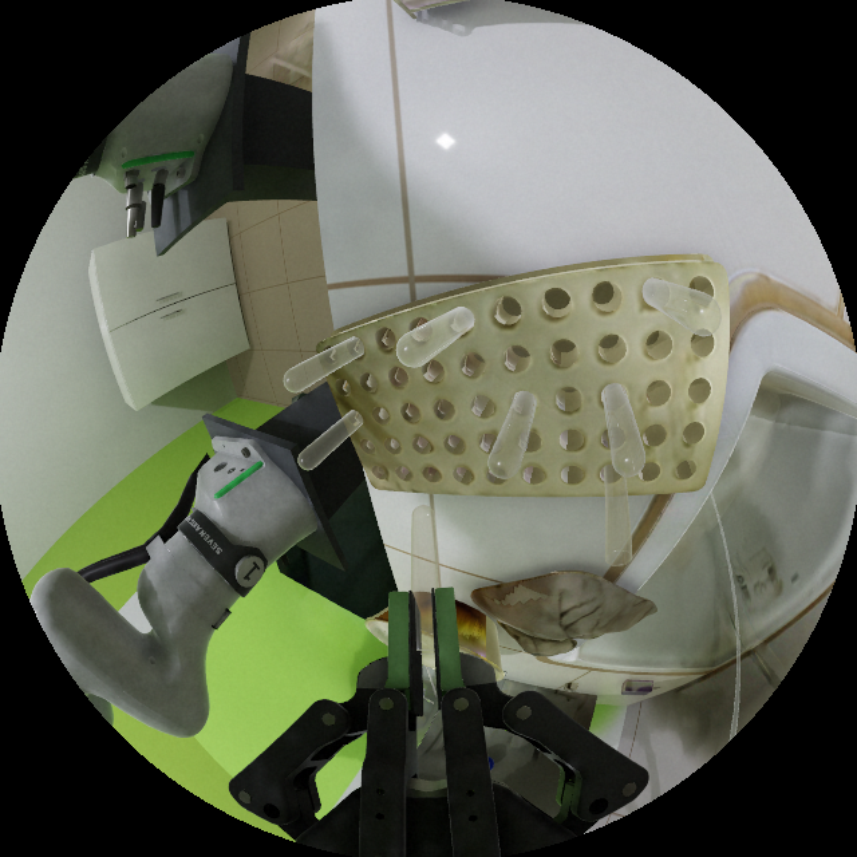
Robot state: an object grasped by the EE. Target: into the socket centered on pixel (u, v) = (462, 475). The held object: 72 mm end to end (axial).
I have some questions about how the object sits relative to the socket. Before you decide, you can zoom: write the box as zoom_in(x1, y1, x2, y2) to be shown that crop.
zoom_in(310, 380, 520, 590)
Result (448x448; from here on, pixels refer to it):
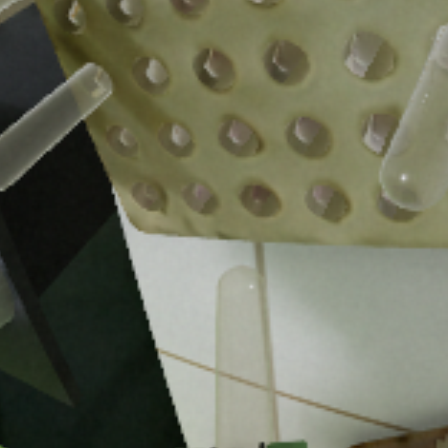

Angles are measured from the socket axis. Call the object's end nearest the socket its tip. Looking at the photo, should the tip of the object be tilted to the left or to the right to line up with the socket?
To the right.

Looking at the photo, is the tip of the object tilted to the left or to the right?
To the left.

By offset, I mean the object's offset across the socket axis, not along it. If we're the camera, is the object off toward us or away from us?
toward us

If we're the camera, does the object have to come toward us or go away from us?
away from us
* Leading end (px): [240, 270]
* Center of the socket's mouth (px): [325, 202]
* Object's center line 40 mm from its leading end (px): [243, 425]
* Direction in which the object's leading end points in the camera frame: [-0.03, -0.60, 0.80]
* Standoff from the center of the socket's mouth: 35.6 mm
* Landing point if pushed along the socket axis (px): [296, 180]
